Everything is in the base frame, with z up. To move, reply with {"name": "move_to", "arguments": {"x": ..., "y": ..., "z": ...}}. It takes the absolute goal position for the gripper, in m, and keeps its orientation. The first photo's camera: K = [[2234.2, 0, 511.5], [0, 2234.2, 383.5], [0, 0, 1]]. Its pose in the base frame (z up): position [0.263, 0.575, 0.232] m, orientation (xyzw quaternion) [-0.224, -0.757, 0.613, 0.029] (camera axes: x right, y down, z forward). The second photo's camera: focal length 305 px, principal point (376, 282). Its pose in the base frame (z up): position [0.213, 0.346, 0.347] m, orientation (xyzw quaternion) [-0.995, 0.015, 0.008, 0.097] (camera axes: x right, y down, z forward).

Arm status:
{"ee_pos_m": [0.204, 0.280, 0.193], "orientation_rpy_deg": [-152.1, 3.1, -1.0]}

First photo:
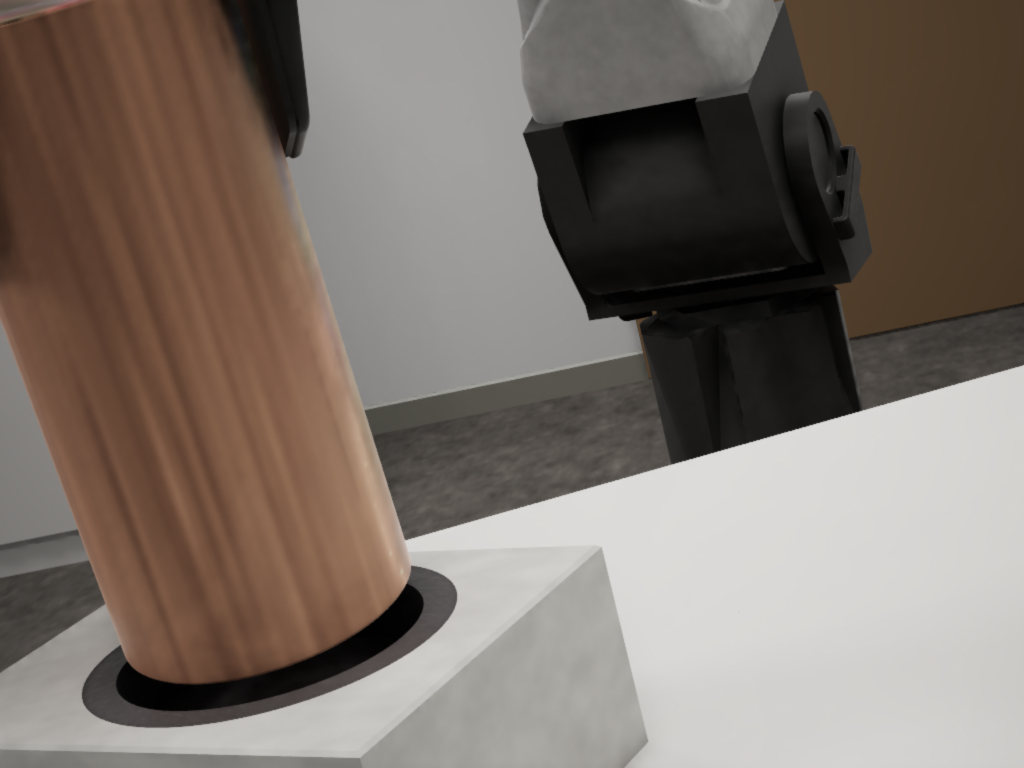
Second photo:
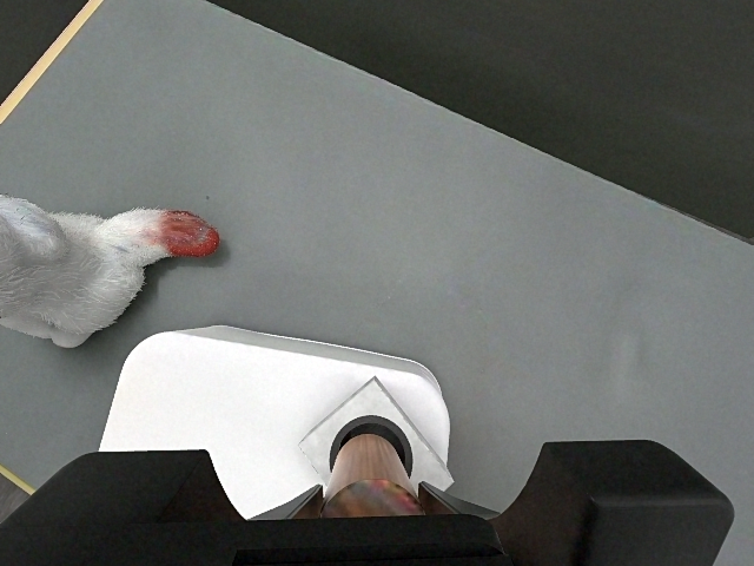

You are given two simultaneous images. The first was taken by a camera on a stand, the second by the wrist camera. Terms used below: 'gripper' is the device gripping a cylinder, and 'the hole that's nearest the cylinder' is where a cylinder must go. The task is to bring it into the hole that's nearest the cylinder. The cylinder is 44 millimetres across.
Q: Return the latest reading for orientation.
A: [-152.1, 3.1, -1.0]
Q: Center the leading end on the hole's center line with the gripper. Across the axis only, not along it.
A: {"name": "move_to", "arguments": {"x": 0.206, "y": 0.285, "z": 0.193}}
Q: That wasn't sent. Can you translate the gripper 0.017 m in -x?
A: {"name": "move_to", "arguments": {"x": 0.187, "y": 0.280, "z": 0.193}}
